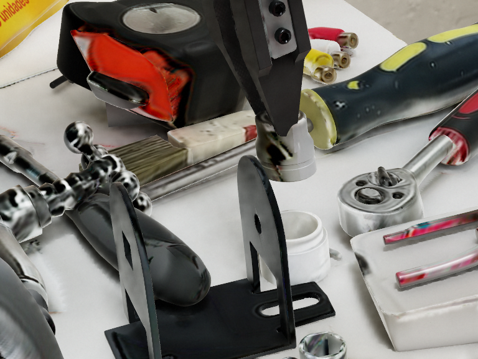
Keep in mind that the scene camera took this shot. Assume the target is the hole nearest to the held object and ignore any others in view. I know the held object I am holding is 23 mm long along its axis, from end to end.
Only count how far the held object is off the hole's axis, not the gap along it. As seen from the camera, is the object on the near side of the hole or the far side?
near

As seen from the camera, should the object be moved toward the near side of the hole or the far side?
far

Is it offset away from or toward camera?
Toward
